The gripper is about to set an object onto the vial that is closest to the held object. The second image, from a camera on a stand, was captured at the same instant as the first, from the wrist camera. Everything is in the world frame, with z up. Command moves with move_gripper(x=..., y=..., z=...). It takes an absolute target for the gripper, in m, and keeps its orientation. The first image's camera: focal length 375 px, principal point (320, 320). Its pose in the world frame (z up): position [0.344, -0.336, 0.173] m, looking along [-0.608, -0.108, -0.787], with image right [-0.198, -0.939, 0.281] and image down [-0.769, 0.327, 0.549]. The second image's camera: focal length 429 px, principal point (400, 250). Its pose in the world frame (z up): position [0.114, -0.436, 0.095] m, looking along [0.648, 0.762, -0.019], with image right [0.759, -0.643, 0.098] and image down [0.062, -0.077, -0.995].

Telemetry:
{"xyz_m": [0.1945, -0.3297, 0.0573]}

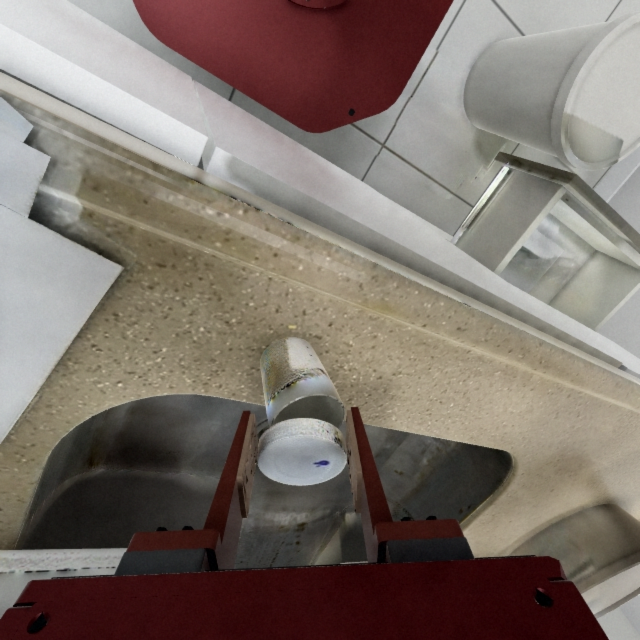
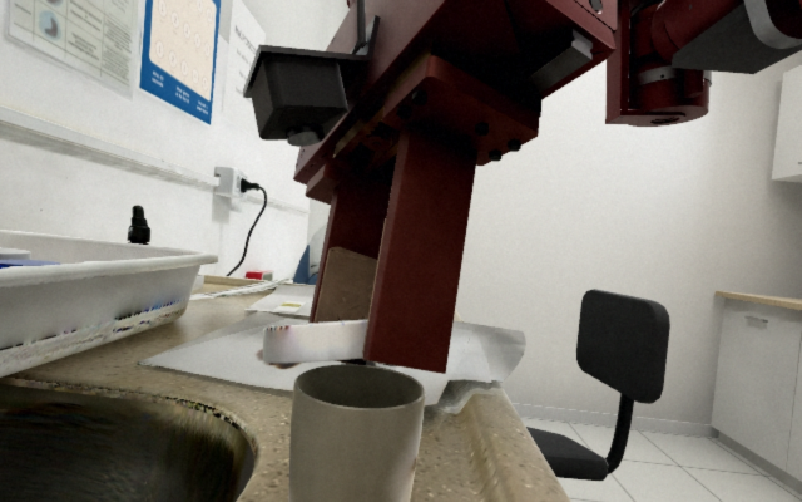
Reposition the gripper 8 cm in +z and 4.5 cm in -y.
move_gripper(x=0.1945, y=-0.3747, z=0.1373)
